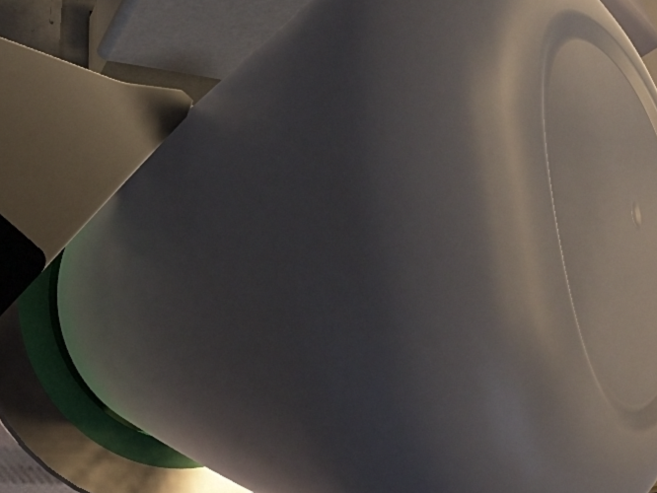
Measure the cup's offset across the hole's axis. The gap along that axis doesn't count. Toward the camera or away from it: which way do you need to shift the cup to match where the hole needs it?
Away

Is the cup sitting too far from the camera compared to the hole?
No

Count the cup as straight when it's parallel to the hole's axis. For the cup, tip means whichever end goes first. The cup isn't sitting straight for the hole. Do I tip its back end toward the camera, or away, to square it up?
Away

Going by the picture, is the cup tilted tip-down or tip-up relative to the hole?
tip-up
